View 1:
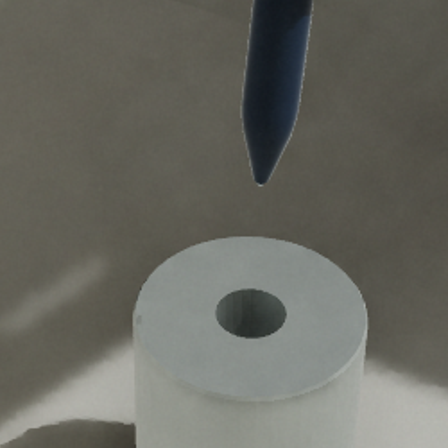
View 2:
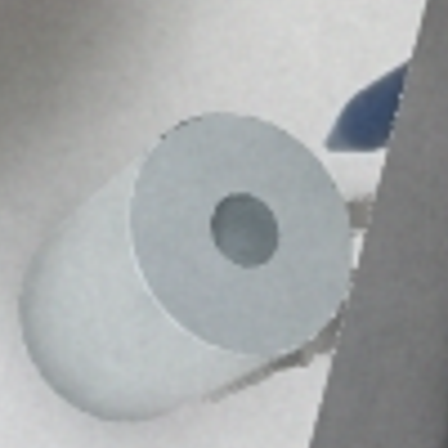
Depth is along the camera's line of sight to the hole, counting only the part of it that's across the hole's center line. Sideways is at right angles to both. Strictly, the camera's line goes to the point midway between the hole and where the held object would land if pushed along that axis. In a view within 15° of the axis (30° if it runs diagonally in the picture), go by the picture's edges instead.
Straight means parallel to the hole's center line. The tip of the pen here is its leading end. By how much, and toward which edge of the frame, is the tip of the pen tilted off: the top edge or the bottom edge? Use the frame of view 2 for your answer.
2° toward the top edge
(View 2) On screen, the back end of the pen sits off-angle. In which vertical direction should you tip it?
Up
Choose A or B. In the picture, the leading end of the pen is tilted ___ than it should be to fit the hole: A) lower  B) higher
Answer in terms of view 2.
B
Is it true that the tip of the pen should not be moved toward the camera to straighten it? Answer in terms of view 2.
No
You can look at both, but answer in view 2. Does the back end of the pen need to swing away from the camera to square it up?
Yes
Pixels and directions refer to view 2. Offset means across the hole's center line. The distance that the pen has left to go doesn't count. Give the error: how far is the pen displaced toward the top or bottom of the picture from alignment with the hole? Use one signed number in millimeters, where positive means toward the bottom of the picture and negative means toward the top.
-3.1 mm
